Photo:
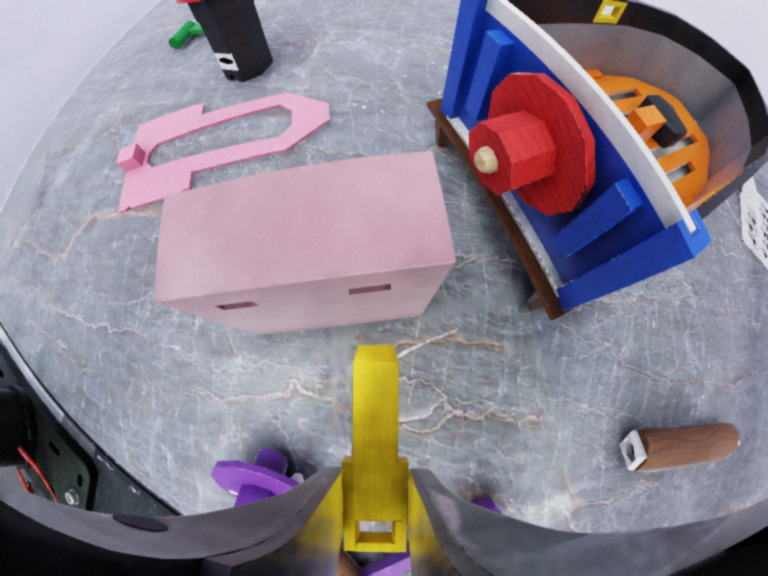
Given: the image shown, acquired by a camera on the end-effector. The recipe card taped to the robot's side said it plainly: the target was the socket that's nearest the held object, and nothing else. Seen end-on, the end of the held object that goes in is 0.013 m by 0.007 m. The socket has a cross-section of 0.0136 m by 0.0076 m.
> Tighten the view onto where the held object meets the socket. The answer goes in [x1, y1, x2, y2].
[210, 220, 530, 540]
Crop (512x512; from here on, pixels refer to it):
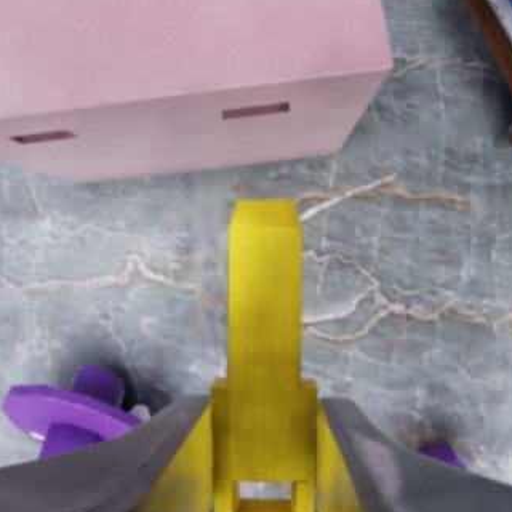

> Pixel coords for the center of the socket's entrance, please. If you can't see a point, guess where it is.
(255, 111)

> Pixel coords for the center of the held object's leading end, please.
(265, 200)

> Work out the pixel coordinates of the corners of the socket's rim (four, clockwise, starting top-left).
(218, 111), (290, 102), (289, 111), (222, 119)

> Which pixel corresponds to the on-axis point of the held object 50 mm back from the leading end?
(264, 459)

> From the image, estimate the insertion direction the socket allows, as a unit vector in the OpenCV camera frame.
[-0.13, -0.96, 0.23]

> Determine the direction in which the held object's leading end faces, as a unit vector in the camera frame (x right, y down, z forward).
[0.01, -0.98, 0.22]

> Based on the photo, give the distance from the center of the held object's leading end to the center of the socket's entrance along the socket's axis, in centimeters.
1.8 cm

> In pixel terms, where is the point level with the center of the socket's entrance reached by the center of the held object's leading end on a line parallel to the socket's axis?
(254, 106)

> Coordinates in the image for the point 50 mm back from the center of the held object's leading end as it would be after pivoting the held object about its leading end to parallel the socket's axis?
(299, 458)

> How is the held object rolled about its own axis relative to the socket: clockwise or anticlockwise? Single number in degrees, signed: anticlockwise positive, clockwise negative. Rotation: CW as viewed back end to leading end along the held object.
1

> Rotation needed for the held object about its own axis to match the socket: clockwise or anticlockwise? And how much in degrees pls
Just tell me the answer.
clockwise, 1°

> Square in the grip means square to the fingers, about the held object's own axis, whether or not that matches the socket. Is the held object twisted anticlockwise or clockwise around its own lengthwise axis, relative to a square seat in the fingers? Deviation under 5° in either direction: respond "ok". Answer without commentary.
ok

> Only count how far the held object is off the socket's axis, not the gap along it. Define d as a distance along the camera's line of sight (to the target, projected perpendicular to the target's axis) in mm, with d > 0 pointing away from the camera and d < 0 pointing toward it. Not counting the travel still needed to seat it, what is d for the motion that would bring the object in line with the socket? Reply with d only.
4

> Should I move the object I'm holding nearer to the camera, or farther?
I should move it farther.

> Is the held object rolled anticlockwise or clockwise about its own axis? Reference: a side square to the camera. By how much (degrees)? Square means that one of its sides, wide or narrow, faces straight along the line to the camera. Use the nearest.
anticlockwise, 2°

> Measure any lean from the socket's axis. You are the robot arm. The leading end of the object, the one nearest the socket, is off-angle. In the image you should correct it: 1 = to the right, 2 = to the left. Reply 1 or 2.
2

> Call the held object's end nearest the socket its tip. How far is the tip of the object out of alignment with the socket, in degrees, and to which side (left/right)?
7 degrees, right

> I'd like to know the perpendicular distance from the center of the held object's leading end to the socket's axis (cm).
0.4 cm
